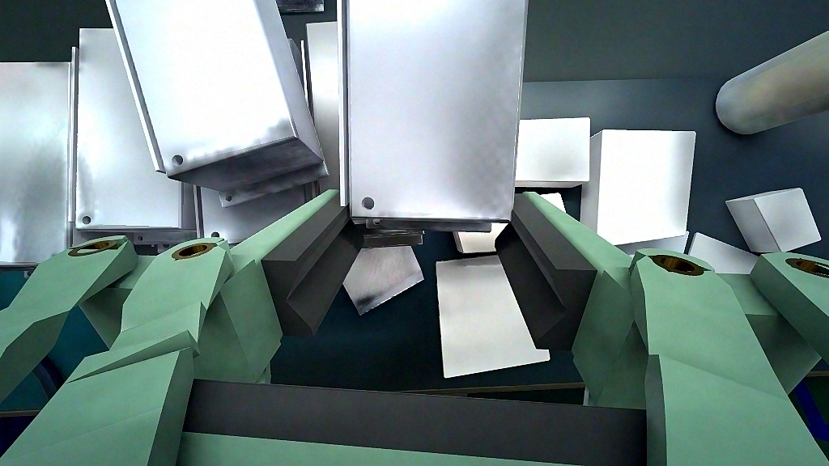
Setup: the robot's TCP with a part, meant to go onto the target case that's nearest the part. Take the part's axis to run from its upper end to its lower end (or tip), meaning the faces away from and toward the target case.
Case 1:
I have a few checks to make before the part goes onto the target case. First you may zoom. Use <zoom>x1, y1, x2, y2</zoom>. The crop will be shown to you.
<zoom>190, 0, 600, 410</zoom>
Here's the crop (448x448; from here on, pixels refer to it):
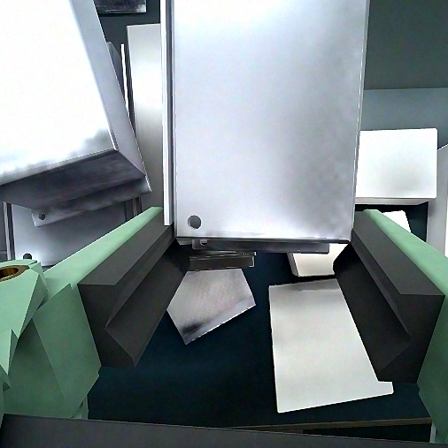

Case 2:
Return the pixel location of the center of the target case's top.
(189, 128)

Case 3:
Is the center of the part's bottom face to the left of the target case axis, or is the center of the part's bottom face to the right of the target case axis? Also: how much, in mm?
31 mm right

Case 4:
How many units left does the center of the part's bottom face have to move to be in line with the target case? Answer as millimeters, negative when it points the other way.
31

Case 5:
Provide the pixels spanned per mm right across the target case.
2.2

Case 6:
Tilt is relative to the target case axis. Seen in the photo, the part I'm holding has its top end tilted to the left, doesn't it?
Yes

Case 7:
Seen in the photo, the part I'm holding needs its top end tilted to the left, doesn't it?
No

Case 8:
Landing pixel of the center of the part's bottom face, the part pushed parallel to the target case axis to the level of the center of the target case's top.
(259, 133)

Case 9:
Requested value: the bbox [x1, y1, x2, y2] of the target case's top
[124, 15, 255, 243]

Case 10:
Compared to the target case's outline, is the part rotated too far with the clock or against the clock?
with

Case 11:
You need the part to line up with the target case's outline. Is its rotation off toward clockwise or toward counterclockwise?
It's off toward clockwise.

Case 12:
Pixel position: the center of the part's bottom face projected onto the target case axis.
(177, 97)

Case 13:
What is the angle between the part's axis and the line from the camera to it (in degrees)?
19.6

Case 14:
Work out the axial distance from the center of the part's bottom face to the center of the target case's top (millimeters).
25

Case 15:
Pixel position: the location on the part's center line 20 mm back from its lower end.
(262, 77)

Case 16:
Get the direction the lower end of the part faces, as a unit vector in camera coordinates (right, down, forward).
[0.08, -0.14, 0.99]

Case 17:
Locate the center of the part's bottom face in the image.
(263, 103)

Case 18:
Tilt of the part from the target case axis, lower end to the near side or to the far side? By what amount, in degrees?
8.5° to the far side

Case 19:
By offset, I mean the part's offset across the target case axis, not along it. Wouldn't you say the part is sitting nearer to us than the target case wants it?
Yes

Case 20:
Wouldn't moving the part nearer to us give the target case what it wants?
No

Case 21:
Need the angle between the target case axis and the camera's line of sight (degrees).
26.2
